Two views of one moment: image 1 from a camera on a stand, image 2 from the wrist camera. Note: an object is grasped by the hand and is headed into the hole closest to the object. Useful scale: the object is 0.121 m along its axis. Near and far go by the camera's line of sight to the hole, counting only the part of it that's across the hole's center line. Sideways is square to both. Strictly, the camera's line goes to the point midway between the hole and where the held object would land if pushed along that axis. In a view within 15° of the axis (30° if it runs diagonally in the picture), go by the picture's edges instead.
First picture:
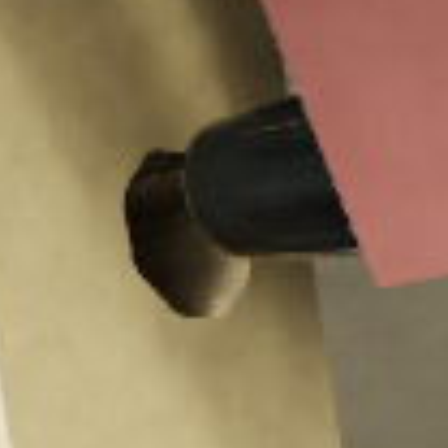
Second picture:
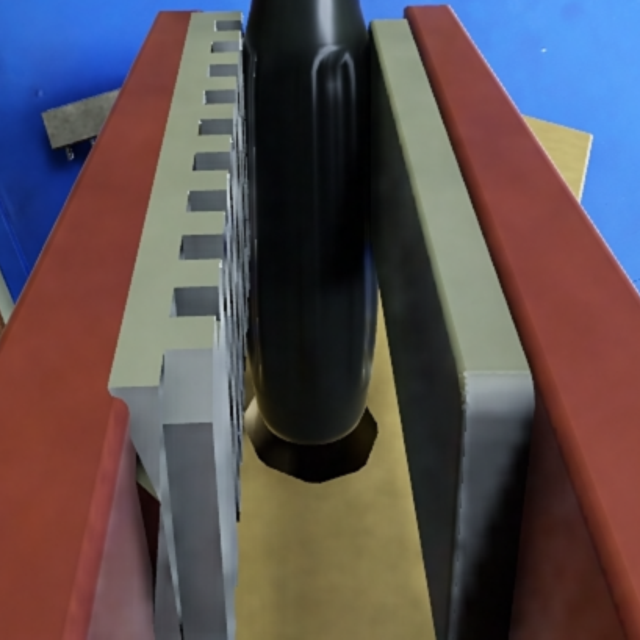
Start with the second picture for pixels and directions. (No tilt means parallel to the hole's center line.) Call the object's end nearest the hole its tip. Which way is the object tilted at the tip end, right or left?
Right

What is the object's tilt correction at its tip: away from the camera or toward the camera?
The tip needs 6° away from the camera.

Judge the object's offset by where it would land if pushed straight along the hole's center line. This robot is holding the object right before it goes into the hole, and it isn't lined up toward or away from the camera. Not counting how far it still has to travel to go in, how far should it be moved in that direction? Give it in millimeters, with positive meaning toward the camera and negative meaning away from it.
-2.5 mm

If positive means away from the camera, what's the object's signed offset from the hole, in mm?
-2.5 mm

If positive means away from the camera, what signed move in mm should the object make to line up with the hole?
+2.5 mm
